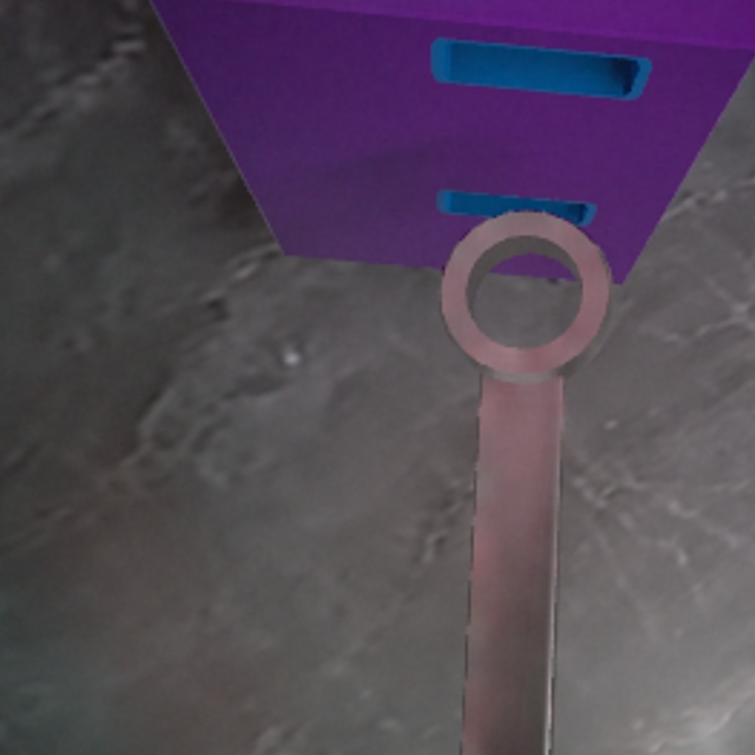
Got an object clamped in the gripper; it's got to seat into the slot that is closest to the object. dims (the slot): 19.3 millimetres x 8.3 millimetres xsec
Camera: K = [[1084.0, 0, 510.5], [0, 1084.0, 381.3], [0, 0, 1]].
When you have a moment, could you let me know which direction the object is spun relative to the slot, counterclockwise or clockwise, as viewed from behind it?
Counterclockwise

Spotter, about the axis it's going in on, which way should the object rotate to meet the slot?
Clockwise

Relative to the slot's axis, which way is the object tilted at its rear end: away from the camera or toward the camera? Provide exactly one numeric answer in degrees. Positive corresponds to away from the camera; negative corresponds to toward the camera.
0

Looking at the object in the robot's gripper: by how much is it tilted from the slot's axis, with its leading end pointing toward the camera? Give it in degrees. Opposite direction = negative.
0

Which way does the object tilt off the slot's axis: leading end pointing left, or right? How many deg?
Left, 2°

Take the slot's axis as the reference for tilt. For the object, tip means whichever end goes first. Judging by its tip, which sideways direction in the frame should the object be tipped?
Right

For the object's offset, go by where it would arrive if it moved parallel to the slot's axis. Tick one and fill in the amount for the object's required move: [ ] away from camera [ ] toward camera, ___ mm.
Toward camera, 2 mm

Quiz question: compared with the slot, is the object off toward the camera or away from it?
Away from it
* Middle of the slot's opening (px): (539,70)
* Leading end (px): (530,216)
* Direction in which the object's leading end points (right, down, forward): [0.04, -0.98, 0.17]
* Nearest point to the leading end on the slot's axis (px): (529,210)
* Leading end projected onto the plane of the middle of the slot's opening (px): (540,78)
